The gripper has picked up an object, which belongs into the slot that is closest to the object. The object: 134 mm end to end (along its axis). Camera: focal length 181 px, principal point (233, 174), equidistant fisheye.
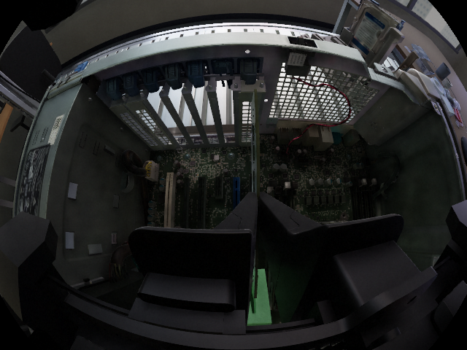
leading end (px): (253, 285)
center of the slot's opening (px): (252, 296)
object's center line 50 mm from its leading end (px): (255, 226)
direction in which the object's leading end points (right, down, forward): [0.02, 1.00, 0.08]
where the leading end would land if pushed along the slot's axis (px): (253, 292)
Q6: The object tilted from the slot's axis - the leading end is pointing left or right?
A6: right
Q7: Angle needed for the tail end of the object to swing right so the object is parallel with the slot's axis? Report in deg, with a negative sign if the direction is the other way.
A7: 2
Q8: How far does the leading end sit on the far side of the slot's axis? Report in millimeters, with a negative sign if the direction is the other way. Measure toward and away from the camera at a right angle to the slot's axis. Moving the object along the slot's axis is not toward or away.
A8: 4.0
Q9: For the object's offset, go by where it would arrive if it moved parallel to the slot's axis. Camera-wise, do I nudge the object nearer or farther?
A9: nearer
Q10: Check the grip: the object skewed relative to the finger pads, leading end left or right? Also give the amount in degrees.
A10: 0°
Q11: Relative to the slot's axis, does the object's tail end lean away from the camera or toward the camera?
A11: away
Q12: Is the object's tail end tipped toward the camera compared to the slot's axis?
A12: no
